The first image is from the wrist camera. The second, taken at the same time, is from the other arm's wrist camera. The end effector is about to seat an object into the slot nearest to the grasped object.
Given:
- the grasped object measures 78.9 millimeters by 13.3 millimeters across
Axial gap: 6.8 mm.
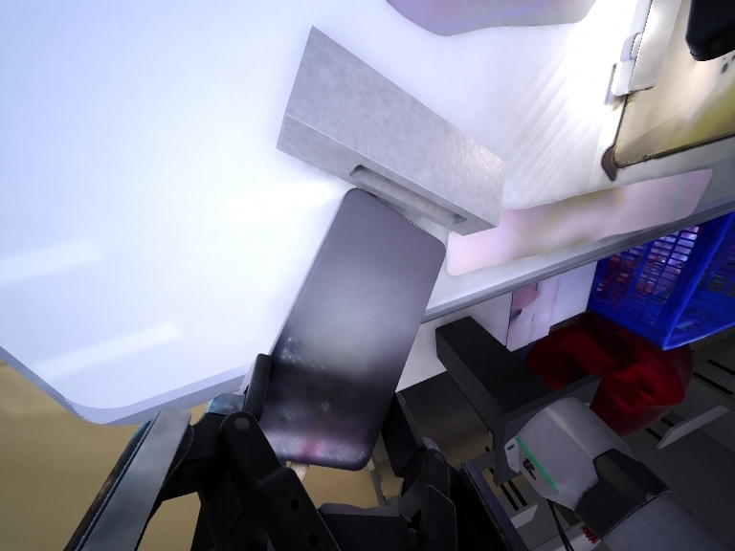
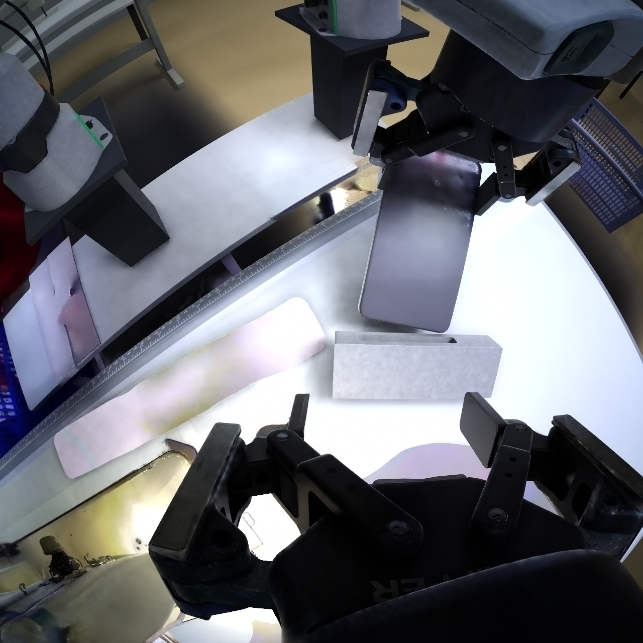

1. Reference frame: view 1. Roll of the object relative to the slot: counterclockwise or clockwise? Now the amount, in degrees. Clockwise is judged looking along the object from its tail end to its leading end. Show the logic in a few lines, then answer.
Across its leading end, its midline runs from x=354, y=187 to x=440, y=244
Matched to the slot, that would run from x=354, y=187 to x=439, y=244
So it's rolled about 1° counterclockwise
Answer: Counterclockwise, 1 degree
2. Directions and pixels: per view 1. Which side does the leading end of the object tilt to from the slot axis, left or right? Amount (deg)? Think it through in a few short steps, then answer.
Leading end at x=400, y=218
50 mm back along its center line: x=371, y=289
If it were straight, that would be at x=386, y=293
The difference has a component of 15.4 px left
At about 1.64 px/mm, that's 15.4 / 1.64 = 9.4 mm
Its tail end leans asin(9.4 / 50) = 11° that way, so its leading end points right
Answer: Right, 11 degrees
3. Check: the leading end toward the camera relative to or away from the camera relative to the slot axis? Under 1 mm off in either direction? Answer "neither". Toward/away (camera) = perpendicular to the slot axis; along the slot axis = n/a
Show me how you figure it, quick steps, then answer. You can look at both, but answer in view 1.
View 1: leading end at x=400, y=218, slot at x=412, y=199
View 2: leading end at x=402, y=324, slot at x=408, y=338
Let g be the gap along the axis, d the offset away from view 1's camera, and s the offset to the right in view 1
s ≈ -5.2 mm
In view 1 it looks 12.8 mm out along the axis: 0.88 g + 0.48 d + 0.01 s = 12.8
In view 2 it looks -6.5 mm across the axis (right is positive): -0.72 d - 0.7 s = -6.5
Solving: g = 6.9 mm, d = 14.1 mm
Answer: Away
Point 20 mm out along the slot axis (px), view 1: x=407, y=230
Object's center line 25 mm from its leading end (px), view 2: x=409, y=295
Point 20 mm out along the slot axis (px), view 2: x=411, y=314
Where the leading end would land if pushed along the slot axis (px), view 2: x=401, y=332
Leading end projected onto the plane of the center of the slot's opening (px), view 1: x=402, y=208
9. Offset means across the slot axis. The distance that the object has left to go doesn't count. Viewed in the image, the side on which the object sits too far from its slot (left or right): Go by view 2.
Left
